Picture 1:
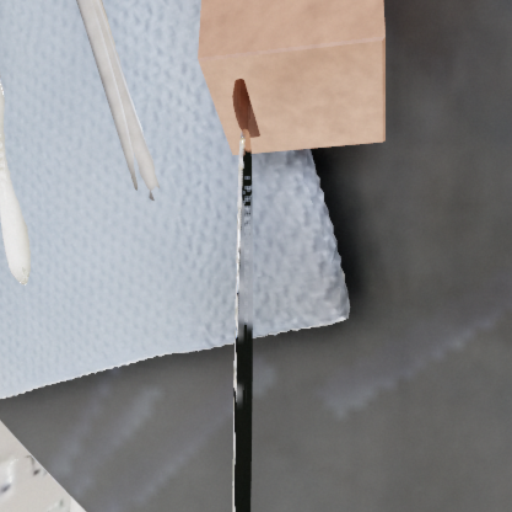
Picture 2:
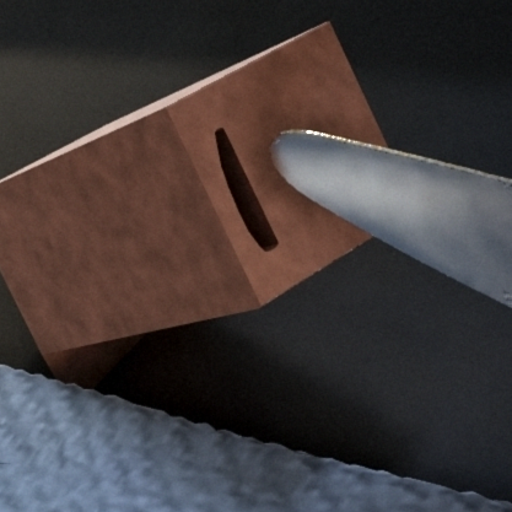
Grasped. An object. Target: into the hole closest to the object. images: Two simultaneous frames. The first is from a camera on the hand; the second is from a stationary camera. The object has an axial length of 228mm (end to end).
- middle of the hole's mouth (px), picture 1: (243, 110)
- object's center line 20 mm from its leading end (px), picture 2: (384, 196)
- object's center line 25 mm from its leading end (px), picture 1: (243, 259)
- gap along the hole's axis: 7.5 mm
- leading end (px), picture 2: (270, 148)
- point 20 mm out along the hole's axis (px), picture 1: (240, 197)
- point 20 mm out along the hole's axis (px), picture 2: (340, 158)

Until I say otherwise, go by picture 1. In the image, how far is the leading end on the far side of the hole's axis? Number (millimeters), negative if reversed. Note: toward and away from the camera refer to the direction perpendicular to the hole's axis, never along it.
-4.3

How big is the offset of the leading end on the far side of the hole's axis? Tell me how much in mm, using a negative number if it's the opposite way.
-4.3
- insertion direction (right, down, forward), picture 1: [0.03, -0.94, 0.33]
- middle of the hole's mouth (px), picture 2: (241, 191)
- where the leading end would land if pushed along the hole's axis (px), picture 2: (236, 161)
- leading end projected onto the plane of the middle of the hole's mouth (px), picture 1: (246, 96)

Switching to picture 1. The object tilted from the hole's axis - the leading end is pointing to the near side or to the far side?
near side

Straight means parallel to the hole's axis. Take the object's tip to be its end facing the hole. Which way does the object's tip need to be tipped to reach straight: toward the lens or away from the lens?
Away from the lens, by 31°.

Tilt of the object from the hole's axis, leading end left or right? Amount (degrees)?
1° left
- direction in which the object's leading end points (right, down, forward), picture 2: [-0.49, -0.40, 0.77]
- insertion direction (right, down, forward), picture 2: [-0.40, 0.11, 0.91]
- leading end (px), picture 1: (245, 128)
